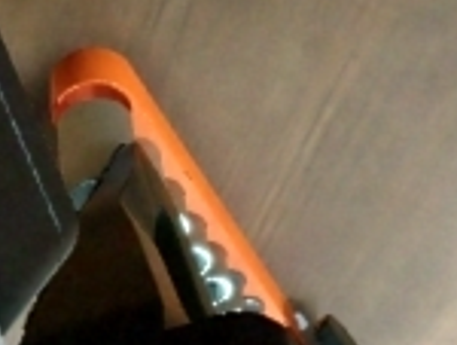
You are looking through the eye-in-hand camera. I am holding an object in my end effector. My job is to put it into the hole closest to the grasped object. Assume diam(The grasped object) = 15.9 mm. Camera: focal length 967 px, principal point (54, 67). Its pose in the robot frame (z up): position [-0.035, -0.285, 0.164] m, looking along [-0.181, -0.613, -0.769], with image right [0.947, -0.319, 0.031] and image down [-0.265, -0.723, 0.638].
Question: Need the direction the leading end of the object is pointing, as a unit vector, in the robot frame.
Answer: [0.02, 0.11, -0.99]
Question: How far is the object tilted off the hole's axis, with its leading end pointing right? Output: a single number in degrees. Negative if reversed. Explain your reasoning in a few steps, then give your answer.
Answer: Leading end at (94, 121)
10 mm back along its center line: (98, 158)
If it were straight, that would be at (98, 155)
The difference has a component of 0.3 px right
At about 4.92 px/mm, that's 0.3 / 4.92 = 0.1 mm
Its rear end leans asin(0.1 / 10) = 1° that way, so its leading end points left
Answer: -1
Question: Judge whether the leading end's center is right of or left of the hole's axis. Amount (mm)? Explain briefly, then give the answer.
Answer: Leading end at (94, 121), hole at (93, 112)
Gap along the axis ≈ 2.8 mm
Pushed straight in, it lands at (94, 112)
Its miss has a component of 0.2 px right
Scale that way ≈ 4.7 px/mm
Offset = 0.2 / 4.7 = 0.0 mm
Answer: 0.0 mm
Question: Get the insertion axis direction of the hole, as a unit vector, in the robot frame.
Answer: [0.00, 0.00, -1.00]
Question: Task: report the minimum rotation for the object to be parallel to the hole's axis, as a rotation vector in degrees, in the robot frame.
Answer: [-6, 1, 0]
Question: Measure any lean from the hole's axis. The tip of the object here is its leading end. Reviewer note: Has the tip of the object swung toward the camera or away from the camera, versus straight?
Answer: The tip has swung 6° toward the camera.
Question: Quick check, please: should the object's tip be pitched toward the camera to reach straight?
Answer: No
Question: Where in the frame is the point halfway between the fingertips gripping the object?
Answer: (105, 182)
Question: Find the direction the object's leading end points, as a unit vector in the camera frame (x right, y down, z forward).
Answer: [-0.05, -0.72, 0.70]
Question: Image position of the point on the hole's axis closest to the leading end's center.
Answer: (94, 121)
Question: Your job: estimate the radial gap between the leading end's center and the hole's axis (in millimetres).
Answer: 0.0 mm
